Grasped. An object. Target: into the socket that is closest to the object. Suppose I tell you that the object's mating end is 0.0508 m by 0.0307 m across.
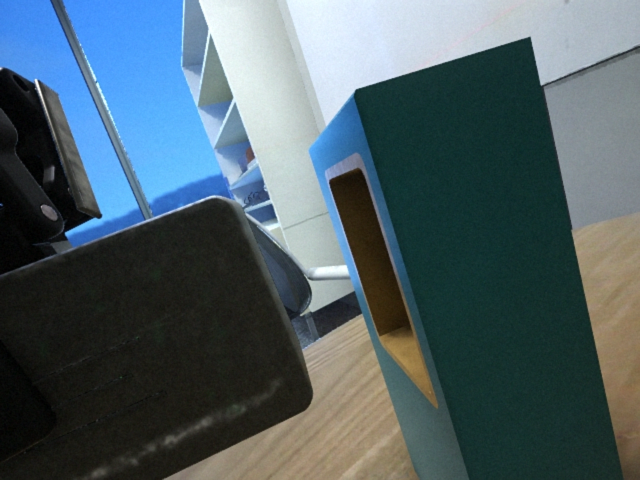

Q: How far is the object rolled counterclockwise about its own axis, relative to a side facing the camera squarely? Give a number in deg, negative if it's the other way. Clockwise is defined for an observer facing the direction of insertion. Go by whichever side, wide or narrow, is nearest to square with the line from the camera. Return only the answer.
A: -13.4

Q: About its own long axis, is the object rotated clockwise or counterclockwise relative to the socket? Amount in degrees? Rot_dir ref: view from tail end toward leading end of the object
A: counterclockwise, 0.5°

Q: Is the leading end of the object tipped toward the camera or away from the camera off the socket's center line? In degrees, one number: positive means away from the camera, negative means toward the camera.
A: -0.6

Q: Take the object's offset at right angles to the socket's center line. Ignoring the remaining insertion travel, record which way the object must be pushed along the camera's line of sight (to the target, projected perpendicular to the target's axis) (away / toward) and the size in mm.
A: Away, 3 mm

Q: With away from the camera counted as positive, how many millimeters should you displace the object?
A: 3 mm

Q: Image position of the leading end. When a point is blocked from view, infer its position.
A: [273, 287]

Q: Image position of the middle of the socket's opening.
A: [372, 272]

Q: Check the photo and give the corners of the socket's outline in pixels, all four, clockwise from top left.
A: [327, 180], [361, 166], [433, 398], [379, 337]

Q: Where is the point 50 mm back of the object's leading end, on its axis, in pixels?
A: [73, 372]

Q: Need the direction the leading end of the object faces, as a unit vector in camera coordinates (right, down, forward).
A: [0.92, -0.38, 0.13]

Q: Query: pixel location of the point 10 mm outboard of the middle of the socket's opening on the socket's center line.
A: [338, 286]

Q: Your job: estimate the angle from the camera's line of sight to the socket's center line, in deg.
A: 75.8°

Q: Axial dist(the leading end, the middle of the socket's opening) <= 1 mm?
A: no

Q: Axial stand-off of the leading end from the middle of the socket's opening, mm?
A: 26 mm

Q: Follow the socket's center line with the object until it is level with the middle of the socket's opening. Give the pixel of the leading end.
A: [367, 252]

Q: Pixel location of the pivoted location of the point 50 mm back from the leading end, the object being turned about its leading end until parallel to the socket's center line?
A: [69, 364]

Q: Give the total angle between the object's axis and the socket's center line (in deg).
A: 2.4°
